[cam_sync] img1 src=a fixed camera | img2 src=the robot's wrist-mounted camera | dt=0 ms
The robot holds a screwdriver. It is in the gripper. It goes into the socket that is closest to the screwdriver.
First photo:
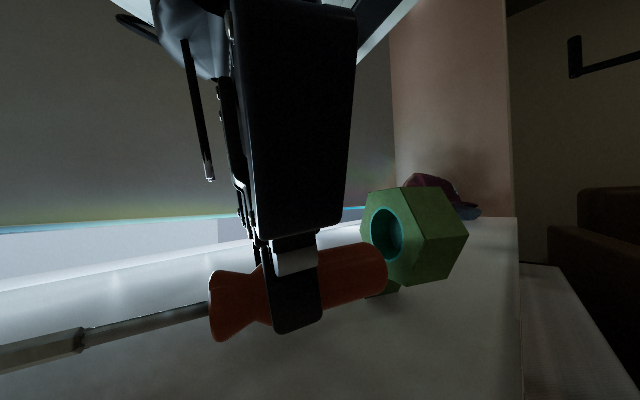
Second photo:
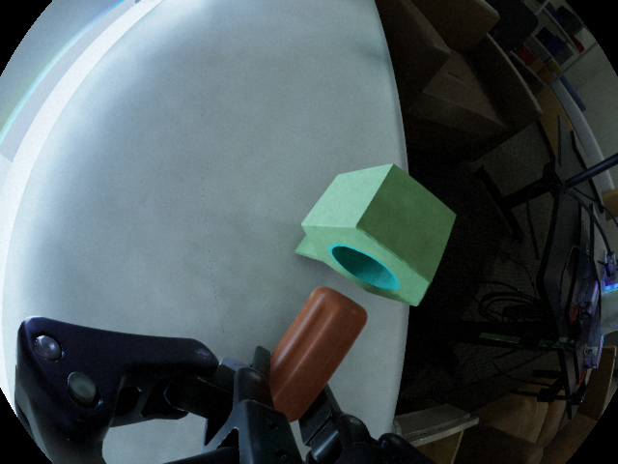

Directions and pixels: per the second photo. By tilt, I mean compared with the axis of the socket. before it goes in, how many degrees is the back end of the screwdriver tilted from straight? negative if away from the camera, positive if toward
-4.4°
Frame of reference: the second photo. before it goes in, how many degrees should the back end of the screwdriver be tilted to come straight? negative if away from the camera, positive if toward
+4.4°
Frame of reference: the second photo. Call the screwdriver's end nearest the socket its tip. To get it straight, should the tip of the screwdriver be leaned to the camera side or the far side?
Lean it 4.4° to the far side.
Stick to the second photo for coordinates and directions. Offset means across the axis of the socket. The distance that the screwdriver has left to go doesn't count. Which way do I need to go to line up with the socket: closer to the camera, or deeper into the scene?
Closer to the camera.
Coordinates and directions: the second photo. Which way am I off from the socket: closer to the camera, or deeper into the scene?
Deeper into the scene.
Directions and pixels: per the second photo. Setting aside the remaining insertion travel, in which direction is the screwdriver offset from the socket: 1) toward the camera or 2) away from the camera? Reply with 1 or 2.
2
